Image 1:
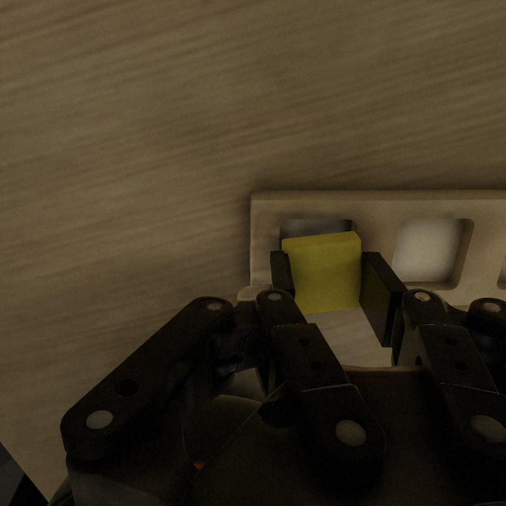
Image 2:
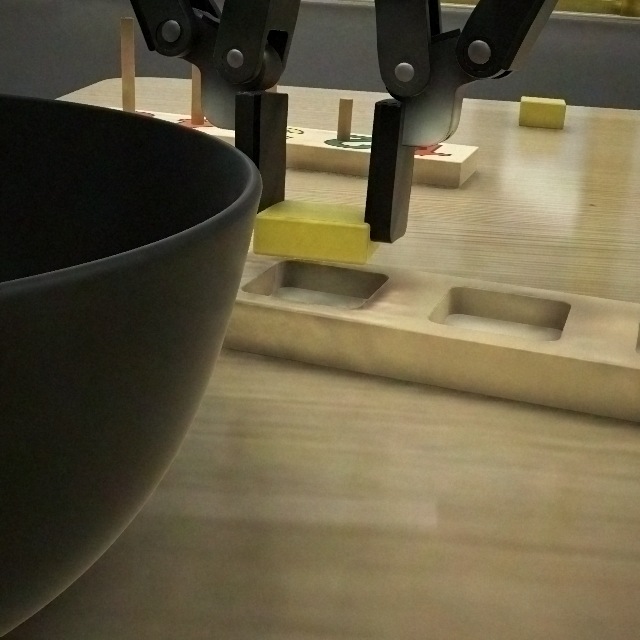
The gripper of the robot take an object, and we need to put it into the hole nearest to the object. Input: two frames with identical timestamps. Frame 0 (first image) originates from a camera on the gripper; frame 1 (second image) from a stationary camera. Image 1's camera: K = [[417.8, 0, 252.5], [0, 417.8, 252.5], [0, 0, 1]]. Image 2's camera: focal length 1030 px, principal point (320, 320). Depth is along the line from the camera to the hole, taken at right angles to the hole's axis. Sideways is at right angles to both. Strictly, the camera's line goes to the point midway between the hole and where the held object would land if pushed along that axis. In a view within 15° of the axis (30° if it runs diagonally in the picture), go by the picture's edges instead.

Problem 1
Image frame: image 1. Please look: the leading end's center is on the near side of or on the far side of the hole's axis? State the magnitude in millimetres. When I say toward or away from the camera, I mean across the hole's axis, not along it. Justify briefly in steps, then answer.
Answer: Image 1: leading end at (319, 268), hole at (316, 257)
Image 2: leading end at (319, 250), hole at (317, 282)
Let g be the gap along the axis, d the offset away from image 1's camera, and s the offset to the right in image 1
s ≈ 0.0 mm
In image 1 it looks 4.9 mm out along the axis: 0.49 g + 0.87 d = 4.9
In image 2 it looks 8.9 mm out along the axis: 0.96 g - 0.29 d + 0.02 s = 8.9
Solving: g = 9.4 mm, d = 0.4 mm
=> 0.4 mm to the far side

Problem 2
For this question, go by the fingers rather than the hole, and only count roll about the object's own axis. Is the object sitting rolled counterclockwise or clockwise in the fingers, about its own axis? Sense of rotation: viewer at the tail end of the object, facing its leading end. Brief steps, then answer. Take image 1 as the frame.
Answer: Across its leading end, its midline runs from (284, 272) to (355, 264)
Square in the fingers, that would run from (284, 268) to (355, 268)
So it's rolled about 7° counterclockwise
=> counterclockwise

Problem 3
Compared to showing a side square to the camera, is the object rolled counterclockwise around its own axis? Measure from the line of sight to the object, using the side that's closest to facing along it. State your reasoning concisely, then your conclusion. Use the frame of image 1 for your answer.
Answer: Across its leading end, its midline runs from (284, 272) to (355, 264)
Square to the camera, that would run from (286, 280) to (354, 255)
So it's rolled about 16° clockwise
=> no

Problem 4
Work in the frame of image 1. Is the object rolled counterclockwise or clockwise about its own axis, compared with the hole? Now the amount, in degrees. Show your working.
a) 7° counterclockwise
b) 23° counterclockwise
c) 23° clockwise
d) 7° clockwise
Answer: Across its leading end, its midline runs from (284, 272) to (355, 264)
Matched to the hole, that would run from (284, 267) to (355, 268)
So it's rolled about 7° counterclockwise
=> a

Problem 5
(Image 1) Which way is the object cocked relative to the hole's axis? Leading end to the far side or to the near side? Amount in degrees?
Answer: 4° to the far side

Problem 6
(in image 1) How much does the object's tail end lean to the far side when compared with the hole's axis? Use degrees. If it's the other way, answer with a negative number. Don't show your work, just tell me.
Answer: -4

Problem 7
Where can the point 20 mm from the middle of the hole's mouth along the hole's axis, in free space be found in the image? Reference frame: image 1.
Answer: (324, 280)

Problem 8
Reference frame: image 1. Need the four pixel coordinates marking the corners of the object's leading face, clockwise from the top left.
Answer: (281, 238), (355, 229), (356, 296), (287, 303)

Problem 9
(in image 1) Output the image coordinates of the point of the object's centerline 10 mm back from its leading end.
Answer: (324, 278)

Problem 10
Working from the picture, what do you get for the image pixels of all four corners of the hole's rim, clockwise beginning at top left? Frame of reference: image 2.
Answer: (236, 290), (284, 258), (392, 275), (356, 310)

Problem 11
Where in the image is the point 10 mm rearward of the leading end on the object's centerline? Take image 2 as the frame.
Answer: (321, 214)

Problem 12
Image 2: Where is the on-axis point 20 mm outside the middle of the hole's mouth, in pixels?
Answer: (321, 212)

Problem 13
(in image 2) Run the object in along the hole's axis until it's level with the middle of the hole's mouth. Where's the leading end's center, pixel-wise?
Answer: (317, 282)

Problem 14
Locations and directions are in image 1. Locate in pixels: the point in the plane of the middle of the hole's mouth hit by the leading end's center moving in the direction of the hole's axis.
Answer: (316, 257)

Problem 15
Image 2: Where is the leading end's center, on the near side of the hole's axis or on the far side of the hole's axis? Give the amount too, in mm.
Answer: 0.3 mm to the near side
